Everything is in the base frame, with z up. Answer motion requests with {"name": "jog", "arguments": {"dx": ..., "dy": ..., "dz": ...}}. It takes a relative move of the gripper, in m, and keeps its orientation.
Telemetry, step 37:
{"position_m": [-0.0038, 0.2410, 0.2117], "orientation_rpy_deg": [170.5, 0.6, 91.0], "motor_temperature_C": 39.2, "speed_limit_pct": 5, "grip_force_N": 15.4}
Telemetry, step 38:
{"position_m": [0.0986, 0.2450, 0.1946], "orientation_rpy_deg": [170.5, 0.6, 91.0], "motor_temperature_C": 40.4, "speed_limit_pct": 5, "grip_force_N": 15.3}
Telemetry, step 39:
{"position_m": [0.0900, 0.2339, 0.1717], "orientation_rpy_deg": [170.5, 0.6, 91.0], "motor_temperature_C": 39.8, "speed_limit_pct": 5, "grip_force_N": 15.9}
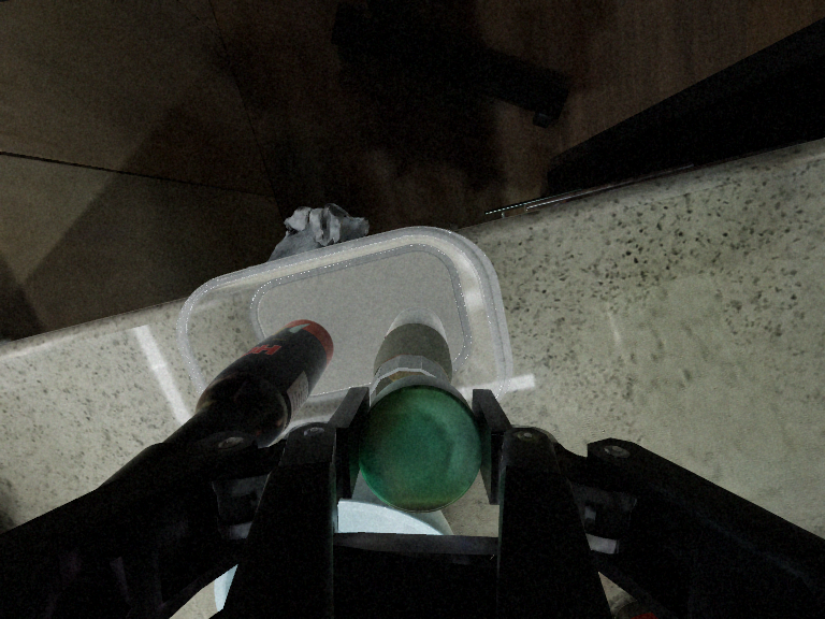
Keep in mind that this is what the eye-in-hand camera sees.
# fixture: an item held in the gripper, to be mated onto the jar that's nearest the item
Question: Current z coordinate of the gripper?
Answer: 0.1717
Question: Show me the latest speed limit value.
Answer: 5%
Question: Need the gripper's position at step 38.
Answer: [0.0986, 0.2450, 0.1946]
